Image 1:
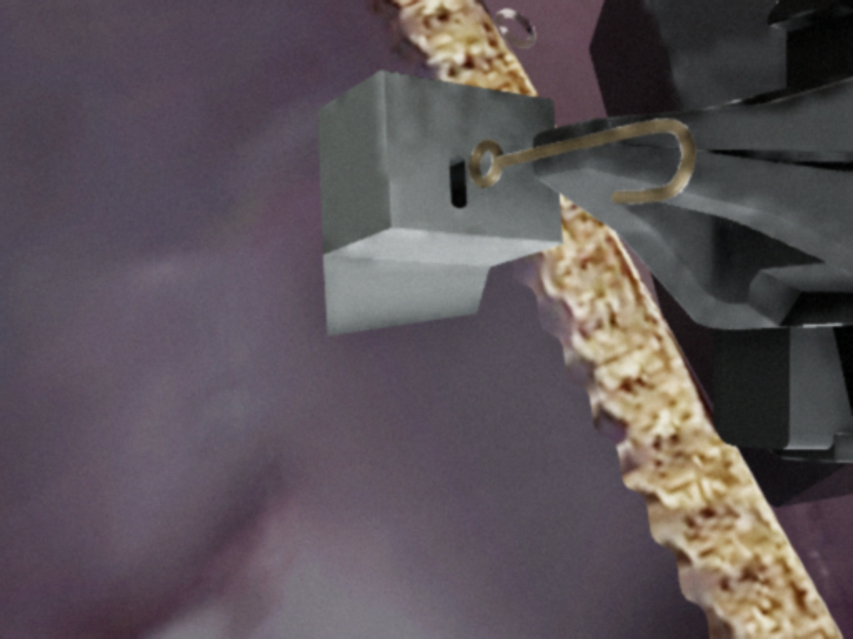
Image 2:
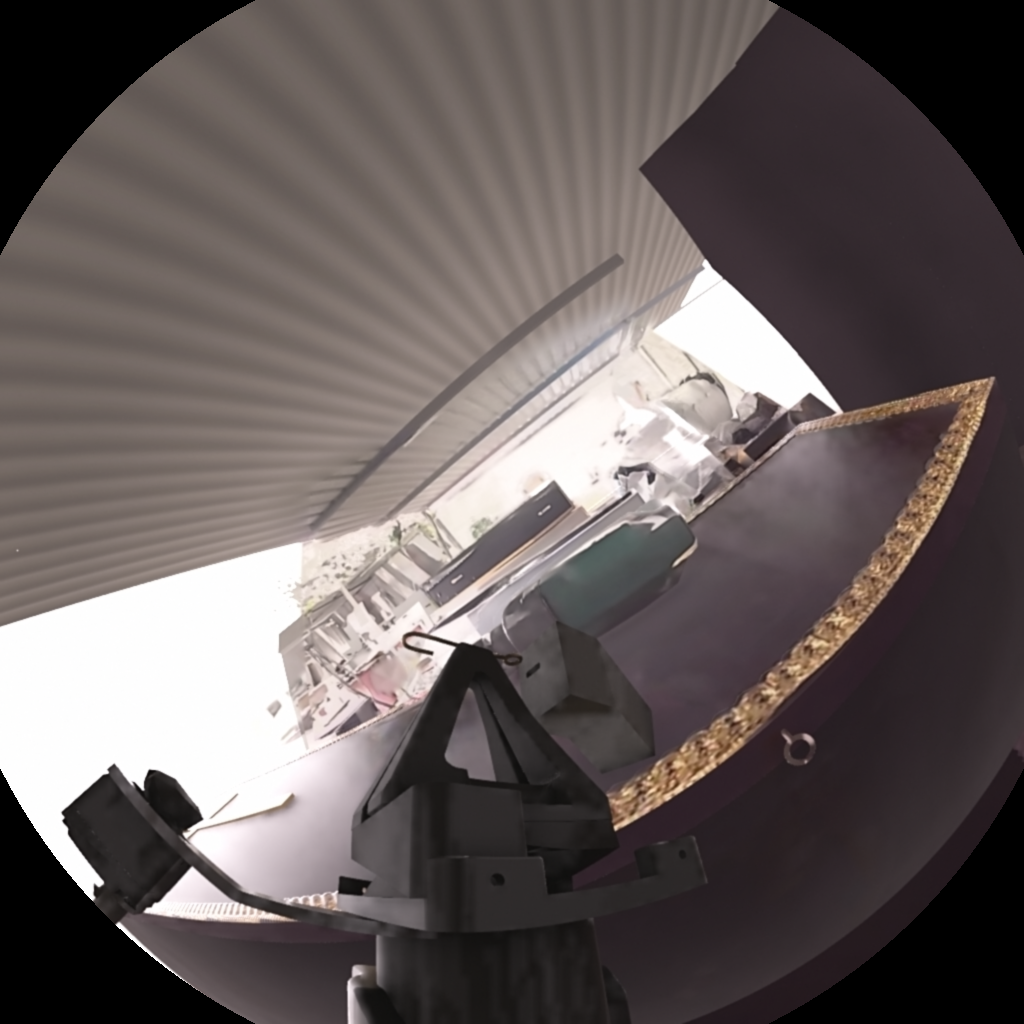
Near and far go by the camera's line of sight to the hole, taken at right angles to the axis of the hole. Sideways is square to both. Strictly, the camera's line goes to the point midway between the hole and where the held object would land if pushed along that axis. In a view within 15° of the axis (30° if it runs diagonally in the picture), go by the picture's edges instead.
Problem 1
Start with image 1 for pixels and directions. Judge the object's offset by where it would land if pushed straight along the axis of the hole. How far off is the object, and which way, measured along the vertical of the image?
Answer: 1.5 mm toward the top

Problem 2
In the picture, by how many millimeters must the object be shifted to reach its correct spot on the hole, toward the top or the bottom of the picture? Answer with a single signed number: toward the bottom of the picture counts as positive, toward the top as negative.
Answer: +1.5 mm

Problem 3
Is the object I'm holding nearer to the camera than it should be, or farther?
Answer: It's nearer than it should be.

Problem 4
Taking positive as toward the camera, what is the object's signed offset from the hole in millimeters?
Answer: +1.1 mm

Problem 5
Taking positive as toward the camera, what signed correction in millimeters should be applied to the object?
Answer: -1.1 mm

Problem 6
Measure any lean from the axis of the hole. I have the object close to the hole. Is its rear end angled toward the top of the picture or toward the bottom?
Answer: Bottom

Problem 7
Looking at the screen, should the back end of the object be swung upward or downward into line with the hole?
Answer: upward
